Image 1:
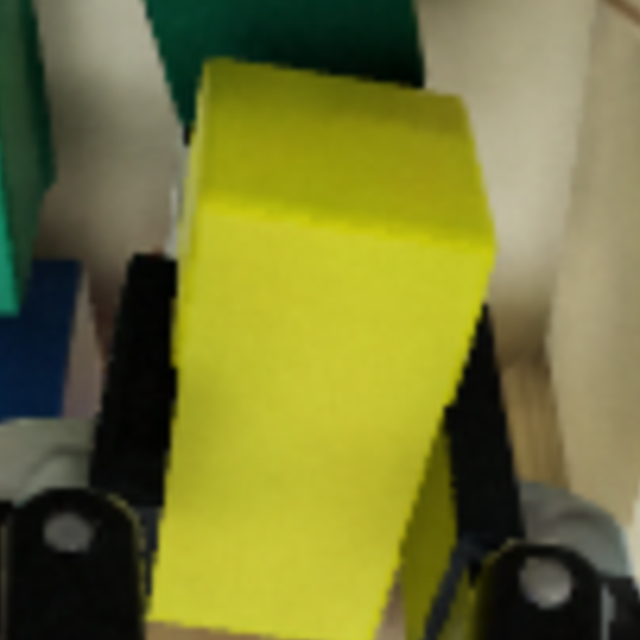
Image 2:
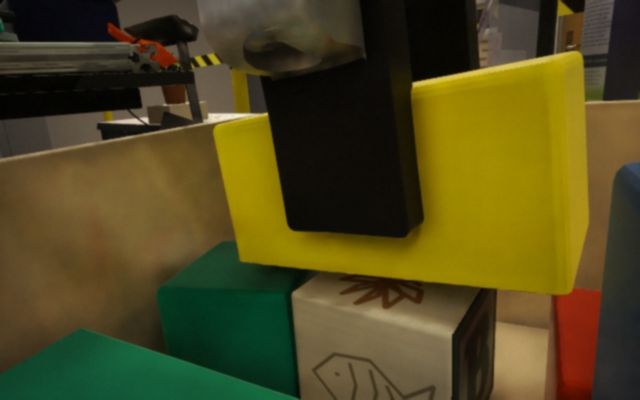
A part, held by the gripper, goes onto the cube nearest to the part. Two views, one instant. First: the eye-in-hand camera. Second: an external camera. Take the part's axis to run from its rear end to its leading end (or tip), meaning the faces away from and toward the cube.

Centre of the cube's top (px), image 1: (291, 252)
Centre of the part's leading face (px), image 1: (293, 291)
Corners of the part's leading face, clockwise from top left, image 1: (205, 54), (468, 95), (364, 482), (147, 453)
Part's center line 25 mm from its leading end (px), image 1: (288, 432)
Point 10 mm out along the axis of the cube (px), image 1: (291, 309)
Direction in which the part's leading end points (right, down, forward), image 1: [0.03, -0.54, 0.84]
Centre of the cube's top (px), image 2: (398, 275)
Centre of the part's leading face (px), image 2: (400, 243)
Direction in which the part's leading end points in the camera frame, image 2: [0.18, 0.96, 0.23]
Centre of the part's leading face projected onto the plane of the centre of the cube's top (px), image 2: (400, 275)
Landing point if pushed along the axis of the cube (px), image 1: (293, 254)
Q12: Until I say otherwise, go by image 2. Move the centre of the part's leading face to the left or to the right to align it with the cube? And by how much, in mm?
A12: Left, 0.4 mm
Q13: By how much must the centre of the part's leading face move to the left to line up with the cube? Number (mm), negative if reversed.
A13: +0.4
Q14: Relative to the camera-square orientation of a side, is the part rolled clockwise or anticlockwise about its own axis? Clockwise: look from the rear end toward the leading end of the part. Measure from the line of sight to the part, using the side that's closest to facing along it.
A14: Clockwise
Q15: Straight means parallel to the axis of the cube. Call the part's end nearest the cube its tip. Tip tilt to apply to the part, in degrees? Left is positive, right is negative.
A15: +7°
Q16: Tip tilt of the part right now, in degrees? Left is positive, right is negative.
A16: -7°
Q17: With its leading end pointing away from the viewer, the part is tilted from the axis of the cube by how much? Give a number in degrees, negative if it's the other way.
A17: -1
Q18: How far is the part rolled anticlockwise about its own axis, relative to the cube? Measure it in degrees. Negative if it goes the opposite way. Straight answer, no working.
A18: -1
